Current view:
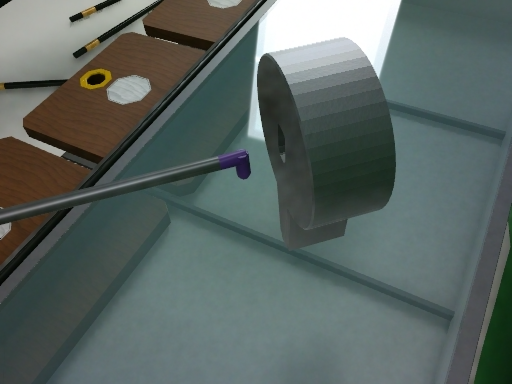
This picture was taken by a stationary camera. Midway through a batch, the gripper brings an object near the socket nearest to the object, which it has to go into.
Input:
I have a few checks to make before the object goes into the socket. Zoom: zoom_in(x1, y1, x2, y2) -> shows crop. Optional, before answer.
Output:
zoom_in(90, 40, 300, 250)
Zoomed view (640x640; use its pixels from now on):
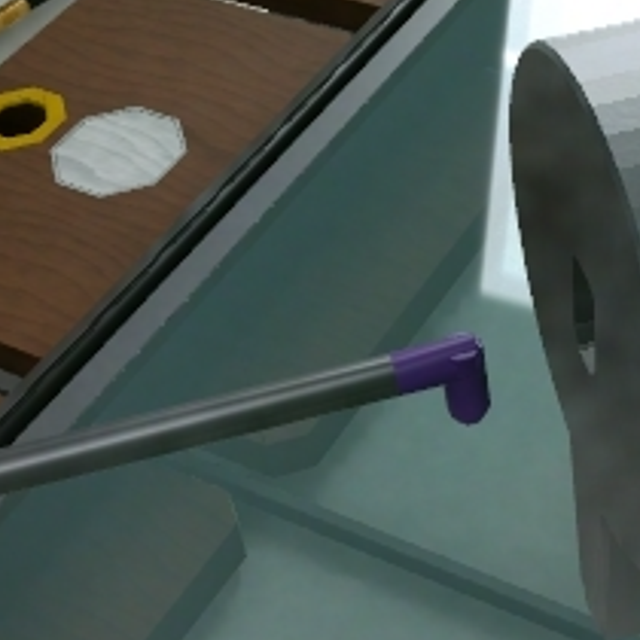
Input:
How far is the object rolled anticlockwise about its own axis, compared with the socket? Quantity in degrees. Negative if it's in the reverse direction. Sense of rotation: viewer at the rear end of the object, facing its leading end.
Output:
5.3
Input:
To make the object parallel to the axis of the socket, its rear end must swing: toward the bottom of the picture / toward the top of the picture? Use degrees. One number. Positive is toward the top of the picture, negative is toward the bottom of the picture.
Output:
-0.1
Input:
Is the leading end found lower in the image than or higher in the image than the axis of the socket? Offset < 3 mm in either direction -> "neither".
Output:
lower
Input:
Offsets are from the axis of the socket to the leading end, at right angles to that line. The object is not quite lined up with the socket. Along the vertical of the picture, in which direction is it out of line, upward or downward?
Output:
Downward
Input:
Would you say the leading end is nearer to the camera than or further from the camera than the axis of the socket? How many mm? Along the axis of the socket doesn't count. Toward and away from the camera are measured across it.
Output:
4.0 mm further
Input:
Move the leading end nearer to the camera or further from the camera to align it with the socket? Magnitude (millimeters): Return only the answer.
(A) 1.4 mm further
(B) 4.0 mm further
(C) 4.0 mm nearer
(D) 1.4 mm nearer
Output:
C
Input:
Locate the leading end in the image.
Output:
(485, 375)
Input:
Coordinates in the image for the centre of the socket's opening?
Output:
(583, 318)
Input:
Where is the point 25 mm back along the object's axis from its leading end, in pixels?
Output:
(276, 427)
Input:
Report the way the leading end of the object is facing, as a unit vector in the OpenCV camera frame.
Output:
[0.96, -0.25, 0.12]
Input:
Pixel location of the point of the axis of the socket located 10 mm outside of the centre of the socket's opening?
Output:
(500, 338)
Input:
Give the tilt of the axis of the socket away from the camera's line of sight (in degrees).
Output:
78.0
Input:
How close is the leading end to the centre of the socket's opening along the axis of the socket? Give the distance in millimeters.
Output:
12.2 mm
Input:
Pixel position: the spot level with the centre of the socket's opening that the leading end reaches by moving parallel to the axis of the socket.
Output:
(584, 350)
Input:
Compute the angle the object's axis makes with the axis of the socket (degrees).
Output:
0.8
